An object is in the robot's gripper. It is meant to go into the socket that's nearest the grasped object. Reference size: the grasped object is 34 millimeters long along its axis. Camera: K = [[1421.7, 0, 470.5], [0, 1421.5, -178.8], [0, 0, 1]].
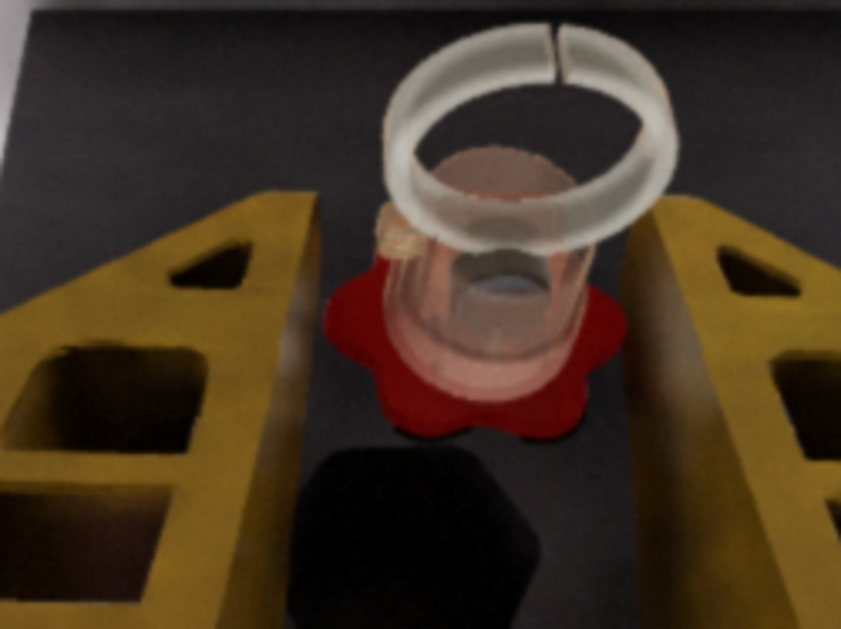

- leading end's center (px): (472, 337)
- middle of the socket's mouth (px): (402, 554)
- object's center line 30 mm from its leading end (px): (547, 86)
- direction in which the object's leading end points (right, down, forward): [-0.17, 0.79, 0.58]
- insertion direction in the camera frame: [-0.09, 0.75, 0.65]
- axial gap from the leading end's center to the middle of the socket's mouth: 28 mm
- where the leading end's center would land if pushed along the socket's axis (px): (446, 487)
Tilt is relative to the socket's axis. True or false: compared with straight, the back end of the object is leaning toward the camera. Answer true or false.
false
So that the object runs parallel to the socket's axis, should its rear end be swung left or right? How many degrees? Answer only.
left, 4 deg
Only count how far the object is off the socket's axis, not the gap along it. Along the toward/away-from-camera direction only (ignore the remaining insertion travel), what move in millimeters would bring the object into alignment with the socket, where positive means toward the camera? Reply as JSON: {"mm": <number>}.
{"mm": 7}
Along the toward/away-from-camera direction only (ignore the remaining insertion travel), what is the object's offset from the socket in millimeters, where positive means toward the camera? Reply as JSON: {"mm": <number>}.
{"mm": -7}
